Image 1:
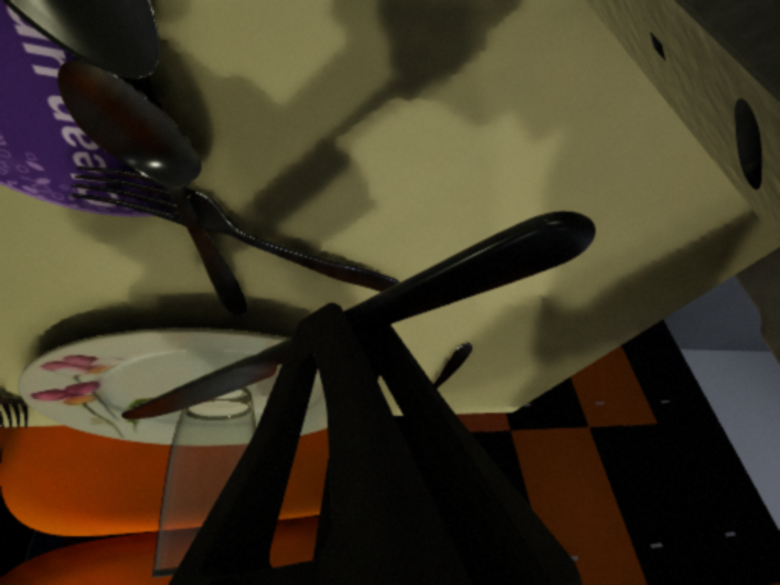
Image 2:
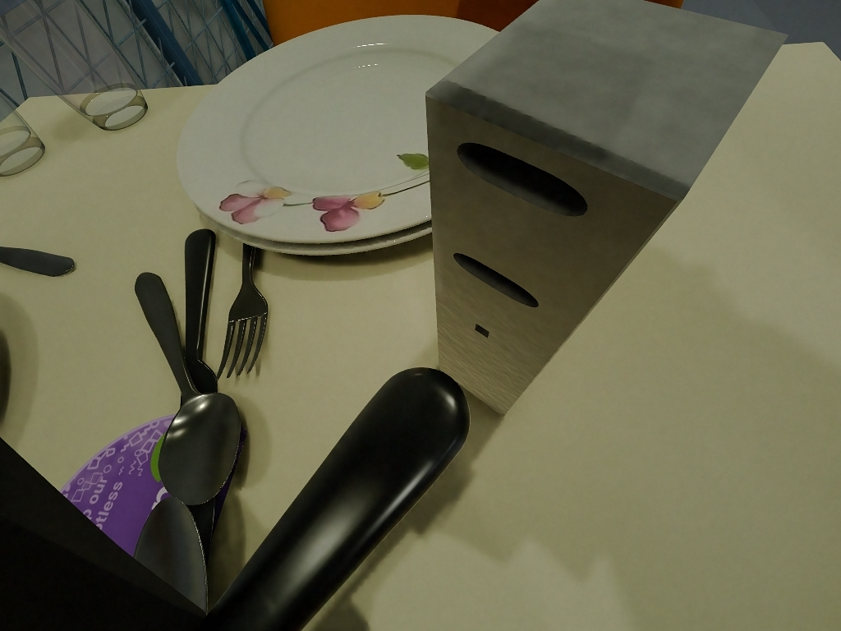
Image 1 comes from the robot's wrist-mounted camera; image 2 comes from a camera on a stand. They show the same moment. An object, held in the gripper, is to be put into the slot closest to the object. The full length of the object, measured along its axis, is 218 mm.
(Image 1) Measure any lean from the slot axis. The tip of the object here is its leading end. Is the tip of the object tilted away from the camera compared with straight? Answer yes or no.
no
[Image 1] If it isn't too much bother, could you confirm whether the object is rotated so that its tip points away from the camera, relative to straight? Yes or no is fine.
No
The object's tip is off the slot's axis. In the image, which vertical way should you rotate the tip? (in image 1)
Up
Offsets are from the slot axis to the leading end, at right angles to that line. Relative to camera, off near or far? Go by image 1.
Far
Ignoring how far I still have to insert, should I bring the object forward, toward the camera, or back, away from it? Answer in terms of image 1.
I should bring it forward.
